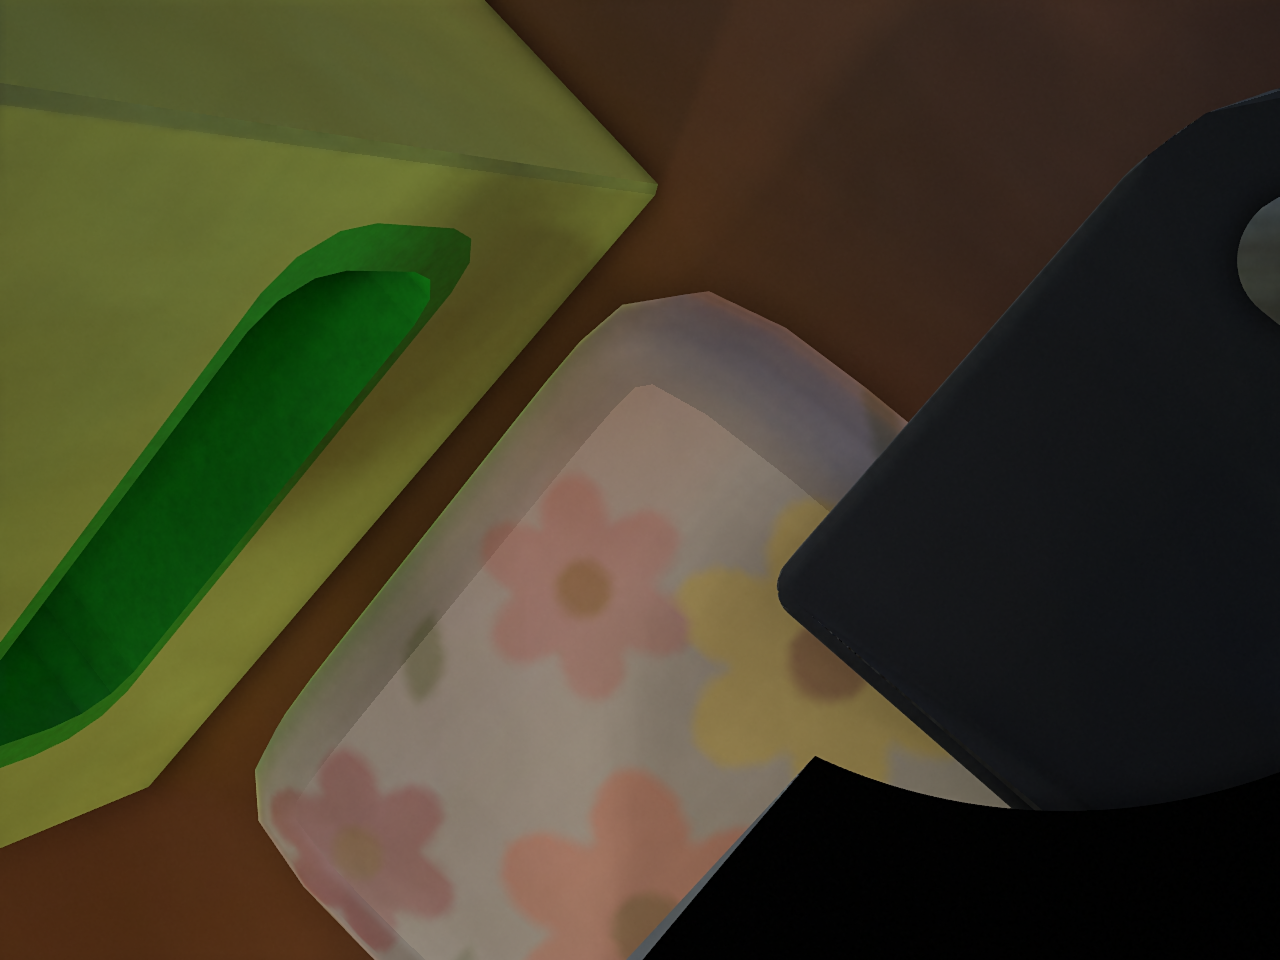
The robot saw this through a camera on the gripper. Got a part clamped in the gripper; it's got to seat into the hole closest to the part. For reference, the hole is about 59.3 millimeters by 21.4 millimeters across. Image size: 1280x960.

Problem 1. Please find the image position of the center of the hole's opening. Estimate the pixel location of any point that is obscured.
[181, 527]

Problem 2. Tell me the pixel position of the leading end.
[442, 525]

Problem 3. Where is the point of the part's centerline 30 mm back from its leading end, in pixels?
[728, 779]

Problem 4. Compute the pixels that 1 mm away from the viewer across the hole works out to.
4.6

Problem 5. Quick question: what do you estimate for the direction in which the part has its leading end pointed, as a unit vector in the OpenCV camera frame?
[-0.75, -0.65, 0.11]

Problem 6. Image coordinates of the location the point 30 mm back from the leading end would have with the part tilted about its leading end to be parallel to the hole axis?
[689, 819]

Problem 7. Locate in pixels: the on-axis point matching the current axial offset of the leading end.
[294, 671]

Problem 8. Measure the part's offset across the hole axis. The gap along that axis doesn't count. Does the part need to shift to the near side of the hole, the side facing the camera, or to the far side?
far

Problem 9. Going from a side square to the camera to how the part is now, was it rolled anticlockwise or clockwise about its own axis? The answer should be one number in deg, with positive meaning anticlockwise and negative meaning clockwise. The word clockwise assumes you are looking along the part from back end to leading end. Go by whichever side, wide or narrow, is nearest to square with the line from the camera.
22

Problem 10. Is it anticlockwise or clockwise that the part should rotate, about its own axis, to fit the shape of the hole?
Anticlockwise

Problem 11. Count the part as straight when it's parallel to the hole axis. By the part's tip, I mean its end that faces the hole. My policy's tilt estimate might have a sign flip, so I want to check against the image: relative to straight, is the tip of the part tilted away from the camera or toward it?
The tip is tilted toward the camera.

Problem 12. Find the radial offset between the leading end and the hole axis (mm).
17.6 mm
